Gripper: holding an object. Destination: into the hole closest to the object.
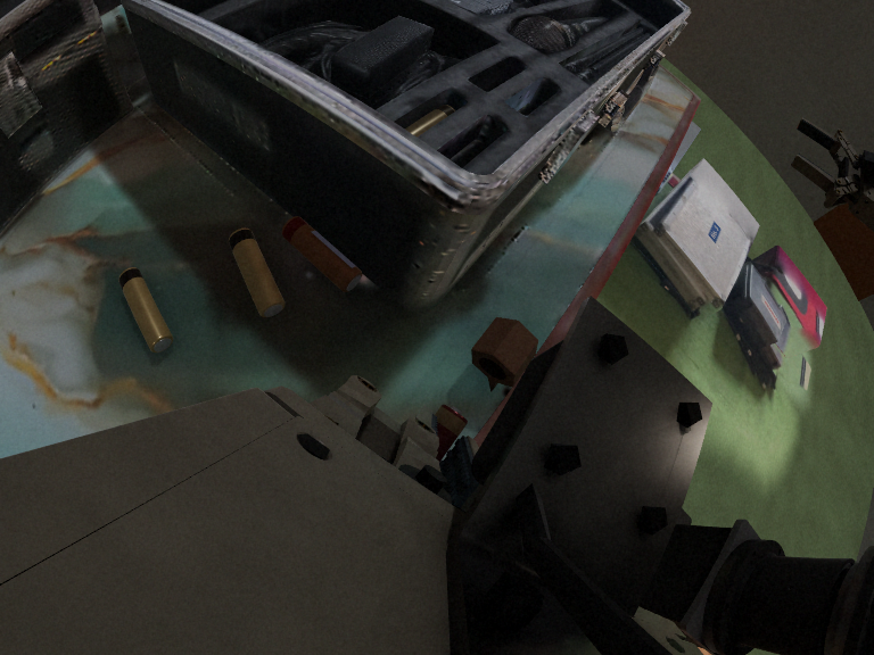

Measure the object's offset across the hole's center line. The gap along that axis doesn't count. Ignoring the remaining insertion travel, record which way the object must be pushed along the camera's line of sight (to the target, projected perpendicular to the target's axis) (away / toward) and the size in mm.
Toward, 3.7 mm

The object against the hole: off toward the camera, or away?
away

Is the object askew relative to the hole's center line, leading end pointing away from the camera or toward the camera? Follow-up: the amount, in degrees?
10 degrees toward

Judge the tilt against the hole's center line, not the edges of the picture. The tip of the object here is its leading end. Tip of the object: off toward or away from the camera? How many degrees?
Toward, 10°
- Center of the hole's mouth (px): (492, 368)
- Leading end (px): (457, 409)
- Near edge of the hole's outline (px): (496, 363)
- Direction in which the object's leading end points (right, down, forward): [0.58, -0.79, 0.22]
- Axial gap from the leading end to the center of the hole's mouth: 23.7 mm
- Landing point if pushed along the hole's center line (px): (487, 369)
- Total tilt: 11 degrees
